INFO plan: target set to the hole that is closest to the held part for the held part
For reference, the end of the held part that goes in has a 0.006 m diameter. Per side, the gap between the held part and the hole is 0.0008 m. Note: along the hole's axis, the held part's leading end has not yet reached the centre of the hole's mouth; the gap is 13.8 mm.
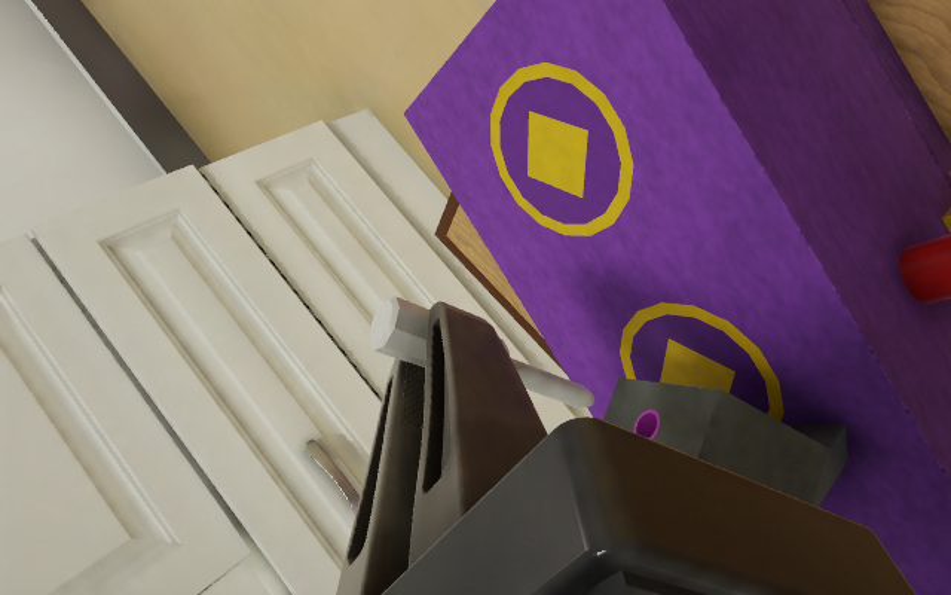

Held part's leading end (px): x=591, y=400
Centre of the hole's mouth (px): x=646, y=426
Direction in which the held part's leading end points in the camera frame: [0.82, 0.35, 0.46]
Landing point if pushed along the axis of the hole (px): x=630, y=420

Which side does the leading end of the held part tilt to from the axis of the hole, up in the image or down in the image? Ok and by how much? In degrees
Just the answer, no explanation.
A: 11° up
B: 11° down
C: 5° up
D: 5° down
C

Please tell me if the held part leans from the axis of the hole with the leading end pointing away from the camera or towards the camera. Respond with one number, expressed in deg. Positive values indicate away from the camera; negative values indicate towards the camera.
7

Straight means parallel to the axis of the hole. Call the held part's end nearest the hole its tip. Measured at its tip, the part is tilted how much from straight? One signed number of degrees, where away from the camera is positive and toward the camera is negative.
+7°

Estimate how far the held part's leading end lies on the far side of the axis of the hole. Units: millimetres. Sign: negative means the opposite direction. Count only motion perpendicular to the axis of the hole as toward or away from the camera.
7.3

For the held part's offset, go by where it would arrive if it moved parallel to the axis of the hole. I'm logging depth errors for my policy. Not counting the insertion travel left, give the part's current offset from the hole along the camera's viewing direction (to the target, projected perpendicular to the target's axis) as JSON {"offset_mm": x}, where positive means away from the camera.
{"offset_mm": 7.3}
